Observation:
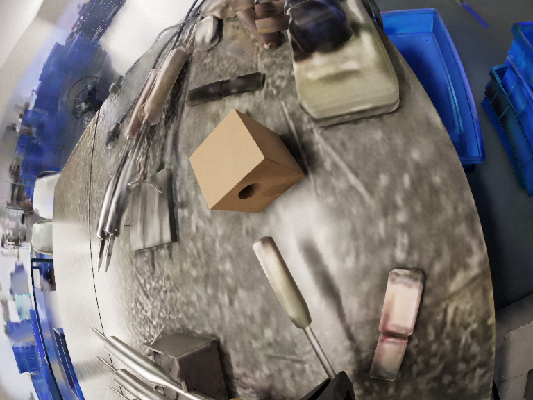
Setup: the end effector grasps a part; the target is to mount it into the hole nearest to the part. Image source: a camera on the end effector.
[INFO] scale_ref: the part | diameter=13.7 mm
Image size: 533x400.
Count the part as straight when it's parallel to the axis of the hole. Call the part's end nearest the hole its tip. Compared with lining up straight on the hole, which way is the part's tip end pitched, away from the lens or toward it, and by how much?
Toward the lens, 4°
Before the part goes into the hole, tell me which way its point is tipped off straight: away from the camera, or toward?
Toward
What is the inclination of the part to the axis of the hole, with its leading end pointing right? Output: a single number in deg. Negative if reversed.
1
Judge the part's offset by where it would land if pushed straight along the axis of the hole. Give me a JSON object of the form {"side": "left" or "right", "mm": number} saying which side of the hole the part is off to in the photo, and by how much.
{"side": "left", "mm": 7.9}
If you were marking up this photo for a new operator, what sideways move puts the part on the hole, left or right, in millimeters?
Right, 7.9 mm
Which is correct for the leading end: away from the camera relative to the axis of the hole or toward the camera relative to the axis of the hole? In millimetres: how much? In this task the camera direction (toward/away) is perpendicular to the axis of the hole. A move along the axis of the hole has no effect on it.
7.7 mm away
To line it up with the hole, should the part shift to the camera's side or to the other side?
the camera's side
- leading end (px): x=260, y=239
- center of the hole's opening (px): x=249, y=191
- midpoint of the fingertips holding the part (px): x=339, y=380
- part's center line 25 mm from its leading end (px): x=278, y=274
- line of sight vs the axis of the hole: 64 degrees
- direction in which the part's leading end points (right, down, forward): [-0.44, -0.84, 0.32]
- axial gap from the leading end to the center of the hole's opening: 29.5 mm
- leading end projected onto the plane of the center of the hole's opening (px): x=241, y=201
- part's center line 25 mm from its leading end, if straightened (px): x=279, y=274
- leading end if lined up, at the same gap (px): x=270, y=230
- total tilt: 4 degrees
